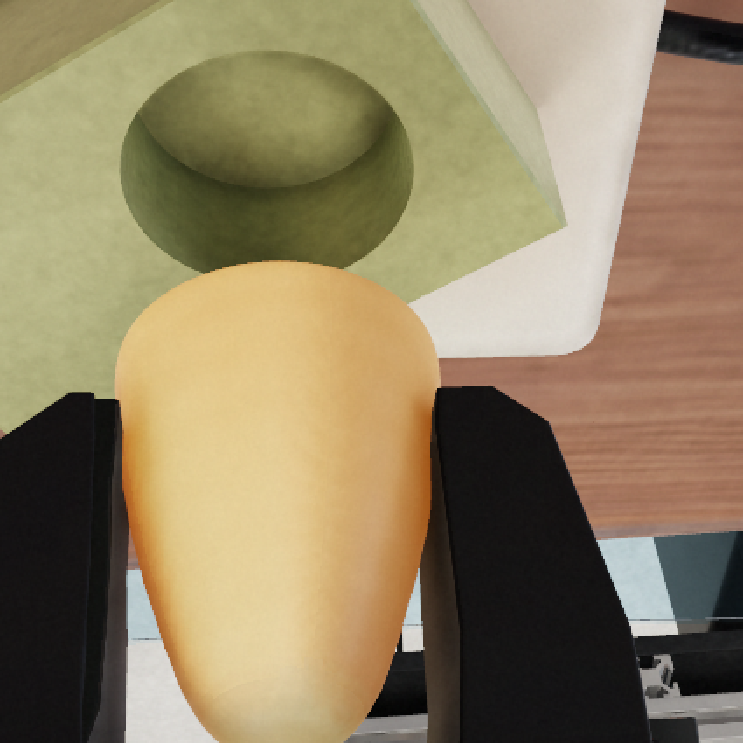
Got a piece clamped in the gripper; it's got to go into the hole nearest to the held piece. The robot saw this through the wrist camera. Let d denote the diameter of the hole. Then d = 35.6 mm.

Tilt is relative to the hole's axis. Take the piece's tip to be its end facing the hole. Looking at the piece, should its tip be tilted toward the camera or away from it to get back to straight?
away
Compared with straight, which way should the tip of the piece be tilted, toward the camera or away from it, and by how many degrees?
Away from the camera, 3°
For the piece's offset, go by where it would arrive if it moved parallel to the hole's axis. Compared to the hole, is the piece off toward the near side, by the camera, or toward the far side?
Toward the far side, 4.3 mm.
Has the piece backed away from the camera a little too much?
Yes
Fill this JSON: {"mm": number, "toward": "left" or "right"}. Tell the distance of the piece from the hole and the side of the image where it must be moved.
{"mm": 0.6, "toward": "left"}
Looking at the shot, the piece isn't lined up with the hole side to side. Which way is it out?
Right
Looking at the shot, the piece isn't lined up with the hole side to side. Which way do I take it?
Left
